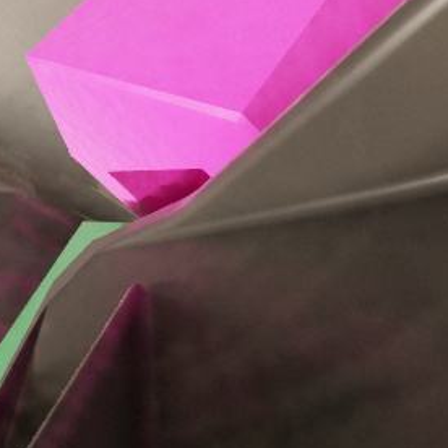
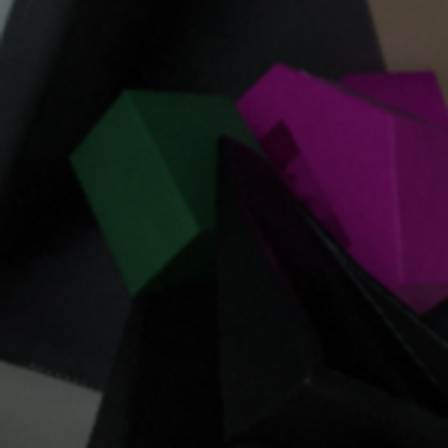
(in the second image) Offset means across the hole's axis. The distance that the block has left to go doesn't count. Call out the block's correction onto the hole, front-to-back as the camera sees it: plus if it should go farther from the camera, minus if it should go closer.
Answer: -10.7 mm
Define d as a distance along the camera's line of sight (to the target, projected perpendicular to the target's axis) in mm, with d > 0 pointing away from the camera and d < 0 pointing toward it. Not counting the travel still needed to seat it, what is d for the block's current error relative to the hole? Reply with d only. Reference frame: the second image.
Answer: 10.7
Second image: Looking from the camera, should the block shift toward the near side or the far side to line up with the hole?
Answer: Near side
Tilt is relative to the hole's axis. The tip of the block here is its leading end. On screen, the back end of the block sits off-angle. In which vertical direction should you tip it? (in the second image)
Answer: Up
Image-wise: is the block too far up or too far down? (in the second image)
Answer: Too far up
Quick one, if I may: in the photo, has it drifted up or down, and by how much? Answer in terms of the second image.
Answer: Up, 5.1 mm
